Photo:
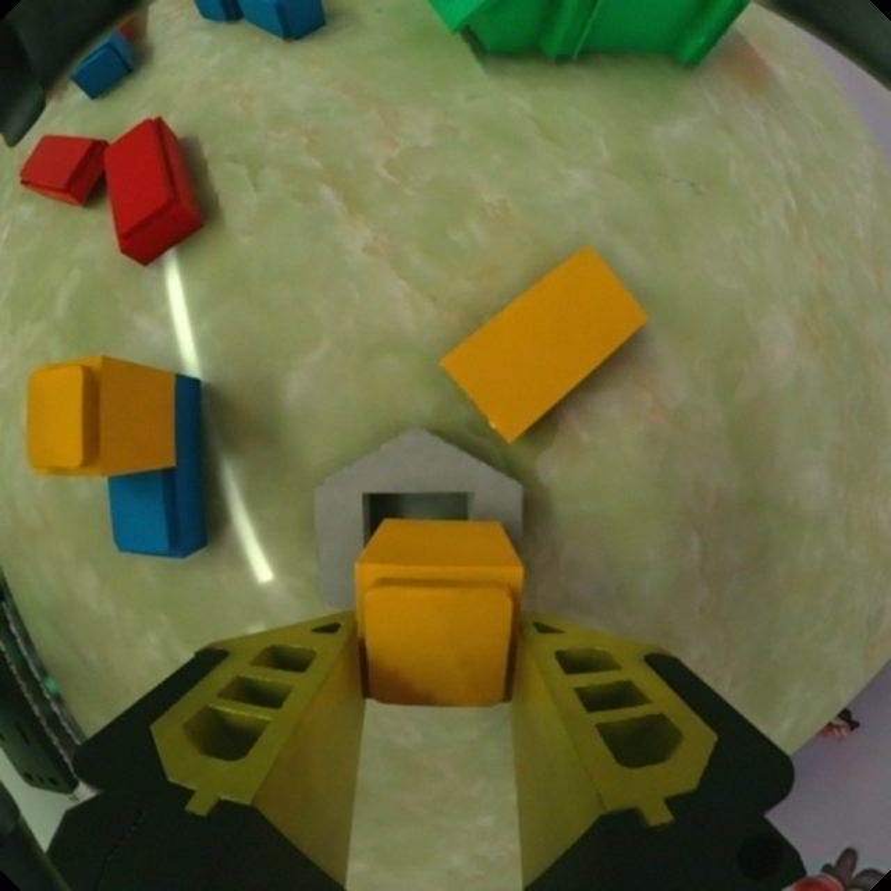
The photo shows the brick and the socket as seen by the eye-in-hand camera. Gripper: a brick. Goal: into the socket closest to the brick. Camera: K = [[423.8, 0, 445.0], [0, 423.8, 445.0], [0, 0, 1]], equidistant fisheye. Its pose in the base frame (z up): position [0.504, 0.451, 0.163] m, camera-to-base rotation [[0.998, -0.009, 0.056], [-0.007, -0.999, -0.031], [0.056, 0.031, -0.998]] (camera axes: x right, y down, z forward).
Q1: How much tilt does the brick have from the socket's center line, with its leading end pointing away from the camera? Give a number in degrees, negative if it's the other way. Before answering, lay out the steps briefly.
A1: If it were straight, the brick would be seen about 19° from end-on
It's seen about 20° from end-on
Its rear end leans 20 - 19 = 1° away from the camera, so its leading end points towards the camera
Answer: -1

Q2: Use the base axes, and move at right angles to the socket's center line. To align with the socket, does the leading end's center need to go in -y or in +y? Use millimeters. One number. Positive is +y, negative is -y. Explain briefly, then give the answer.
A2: Move right ≈ -5.6 mm, along [1.00, 0.05, 0.00]
Move away from the camera ≈ -6.3 mm, along [0.05, -1.00, 0.00]
y: -5.6 × 0.05 + -6.3 × -1.0 = 6.0 mm
Answer: 6.0

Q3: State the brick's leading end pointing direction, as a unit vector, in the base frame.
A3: [0.06, 0.02, -1.00]

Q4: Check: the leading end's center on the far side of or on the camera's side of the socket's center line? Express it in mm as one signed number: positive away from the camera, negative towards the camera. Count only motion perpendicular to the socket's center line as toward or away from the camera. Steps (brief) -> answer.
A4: Leading end at (440, 574), socket at (418, 547)
Gap along the axis ≈ 8.3 mm
Pushed straight in, it lands at (439, 565)
Its miss has a component of 20.1 px away from the camera
Scale that way ≈ 3.19 px/mm
Offset = 20.1 / 3.19 = 6.3 mm
Answer: 6.3

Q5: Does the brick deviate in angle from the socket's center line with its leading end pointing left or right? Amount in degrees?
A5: 3° right

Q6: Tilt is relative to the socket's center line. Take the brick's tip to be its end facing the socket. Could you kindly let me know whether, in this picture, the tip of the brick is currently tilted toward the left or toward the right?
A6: The tip is tilted toward the right.

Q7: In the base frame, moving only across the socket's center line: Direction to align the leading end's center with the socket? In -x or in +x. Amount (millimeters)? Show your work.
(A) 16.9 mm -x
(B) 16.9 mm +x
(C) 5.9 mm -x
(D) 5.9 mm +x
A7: Move right ≈ -5.6 mm, along [1.00, 0.05, 0.00]
Move away from the camera ≈ -6.3 mm, along [0.05, -1.00, 0.00]
x: -5.6 × 1.0 + -6.3 × 0.05 = -5.9 mm
Answer: C

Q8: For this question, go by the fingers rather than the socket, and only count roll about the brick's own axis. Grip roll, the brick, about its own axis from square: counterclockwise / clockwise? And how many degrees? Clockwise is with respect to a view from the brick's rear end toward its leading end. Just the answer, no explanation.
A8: 1° clockwise

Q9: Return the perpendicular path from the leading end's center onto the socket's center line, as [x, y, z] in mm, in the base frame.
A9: [-5.9, 6.0, 0.0]

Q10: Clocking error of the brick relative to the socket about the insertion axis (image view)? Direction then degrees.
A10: CW 2 deg

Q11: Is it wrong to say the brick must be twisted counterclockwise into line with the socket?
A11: No

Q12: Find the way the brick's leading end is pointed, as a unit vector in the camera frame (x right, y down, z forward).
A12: [0.00, -0.05, 1.00]

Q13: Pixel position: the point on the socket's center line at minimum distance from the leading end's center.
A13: (418, 554)

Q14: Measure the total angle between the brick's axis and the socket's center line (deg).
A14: 3
